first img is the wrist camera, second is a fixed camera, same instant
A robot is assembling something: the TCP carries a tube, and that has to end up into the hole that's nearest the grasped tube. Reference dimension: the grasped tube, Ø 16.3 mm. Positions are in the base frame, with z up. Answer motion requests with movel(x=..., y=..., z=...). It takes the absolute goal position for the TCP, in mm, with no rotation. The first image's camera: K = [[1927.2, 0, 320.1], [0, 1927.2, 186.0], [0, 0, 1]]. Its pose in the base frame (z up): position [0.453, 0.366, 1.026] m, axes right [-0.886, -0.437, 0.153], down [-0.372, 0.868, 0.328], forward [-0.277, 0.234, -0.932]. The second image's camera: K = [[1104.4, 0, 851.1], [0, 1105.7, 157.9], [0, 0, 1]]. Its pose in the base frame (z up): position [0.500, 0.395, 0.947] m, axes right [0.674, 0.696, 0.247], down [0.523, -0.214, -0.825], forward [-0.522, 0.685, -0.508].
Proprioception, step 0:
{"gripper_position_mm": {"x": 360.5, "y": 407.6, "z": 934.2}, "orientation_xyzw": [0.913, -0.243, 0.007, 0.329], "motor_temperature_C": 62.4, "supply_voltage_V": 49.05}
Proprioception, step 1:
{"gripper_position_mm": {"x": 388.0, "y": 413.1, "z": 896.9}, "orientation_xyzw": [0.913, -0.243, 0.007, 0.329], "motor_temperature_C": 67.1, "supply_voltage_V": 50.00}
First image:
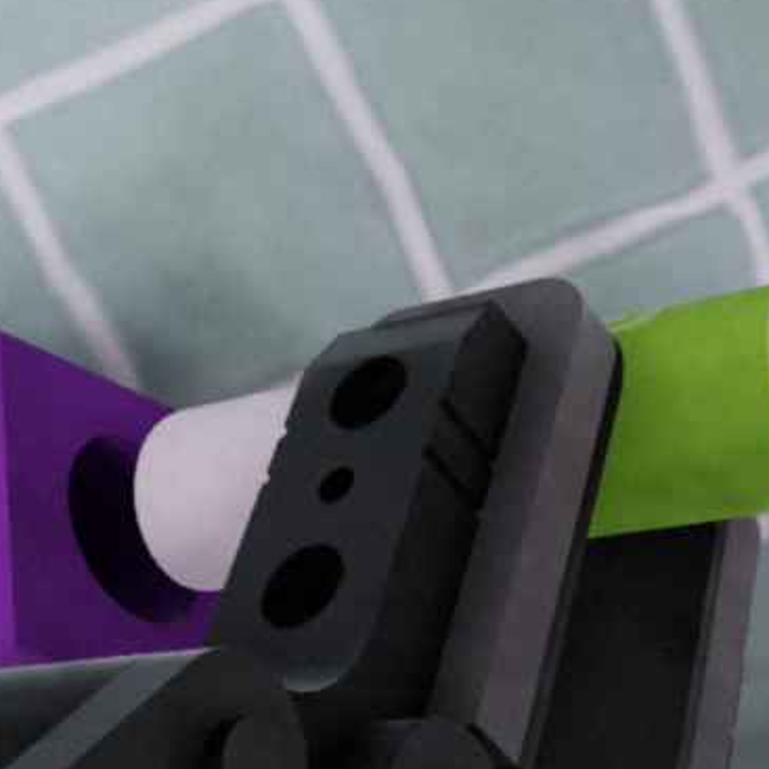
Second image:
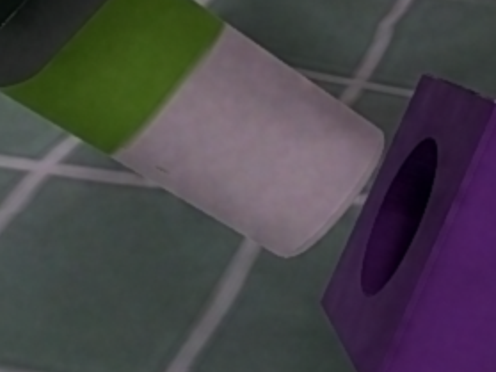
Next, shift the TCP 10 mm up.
movel(x=388.0, y=413.1, z=906.9)
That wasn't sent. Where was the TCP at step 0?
{"x": 360.5, "y": 407.6, "z": 934.2}
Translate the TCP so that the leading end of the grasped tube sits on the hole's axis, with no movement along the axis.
movel(x=388.0, y=413.1, z=896.9)
